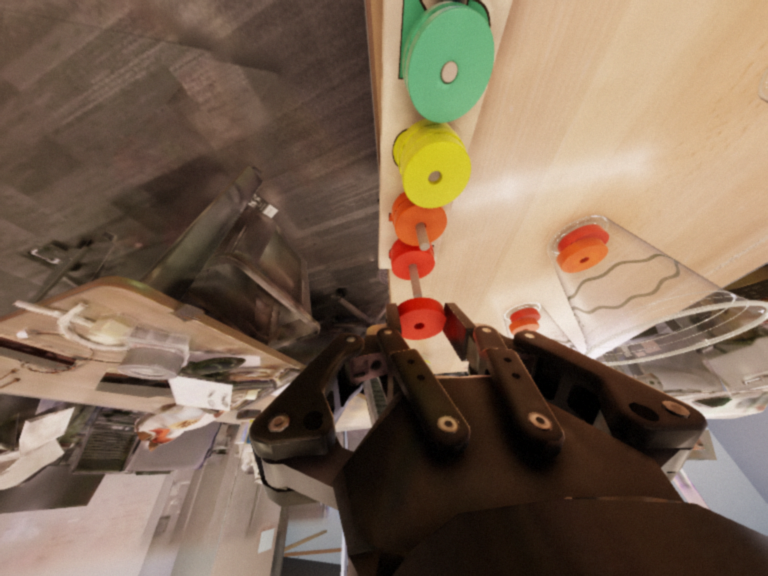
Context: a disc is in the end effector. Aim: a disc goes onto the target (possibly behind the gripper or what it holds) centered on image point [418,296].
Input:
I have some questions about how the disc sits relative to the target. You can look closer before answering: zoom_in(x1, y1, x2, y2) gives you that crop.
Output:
zoom_in(370, 260, 470, 360)
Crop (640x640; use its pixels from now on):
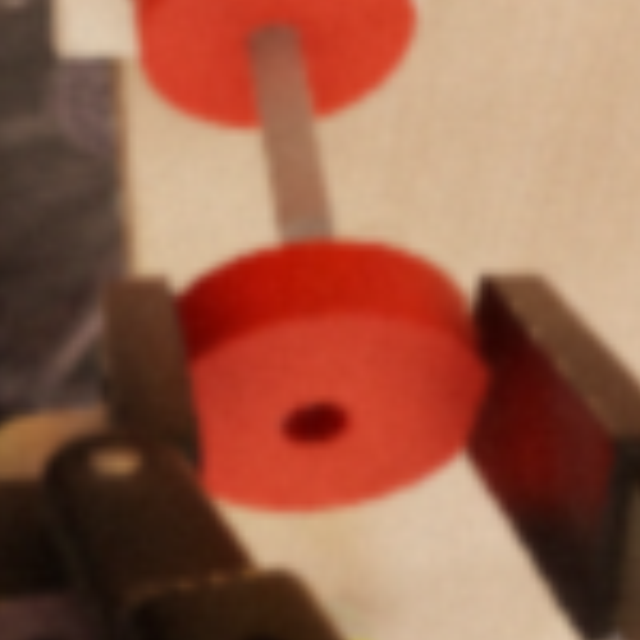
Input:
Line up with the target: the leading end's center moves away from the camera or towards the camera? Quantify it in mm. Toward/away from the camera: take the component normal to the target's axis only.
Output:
away, 2.3 mm
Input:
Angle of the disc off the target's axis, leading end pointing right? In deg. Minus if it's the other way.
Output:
-0.9
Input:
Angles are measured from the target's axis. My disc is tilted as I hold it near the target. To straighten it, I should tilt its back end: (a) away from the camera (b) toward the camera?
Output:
a
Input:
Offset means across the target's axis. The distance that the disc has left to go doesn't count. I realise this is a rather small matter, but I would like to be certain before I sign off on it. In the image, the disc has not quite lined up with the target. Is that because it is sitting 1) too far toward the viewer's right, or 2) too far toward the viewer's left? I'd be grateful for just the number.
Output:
2
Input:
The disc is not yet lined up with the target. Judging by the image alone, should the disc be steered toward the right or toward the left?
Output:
Toward the right
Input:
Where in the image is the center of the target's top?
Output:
x=307, y=235
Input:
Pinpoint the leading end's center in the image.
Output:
x=306, y=346
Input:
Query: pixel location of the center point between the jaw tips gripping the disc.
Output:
x=313, y=354
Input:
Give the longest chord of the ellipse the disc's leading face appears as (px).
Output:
332 px
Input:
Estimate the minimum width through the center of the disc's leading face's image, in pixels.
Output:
199 px
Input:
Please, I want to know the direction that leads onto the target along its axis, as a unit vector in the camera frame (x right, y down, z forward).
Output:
[-0.06, -0.79, 0.61]
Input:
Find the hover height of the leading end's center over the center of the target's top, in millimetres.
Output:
16.4 mm
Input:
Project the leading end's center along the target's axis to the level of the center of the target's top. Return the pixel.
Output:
x=286, y=228
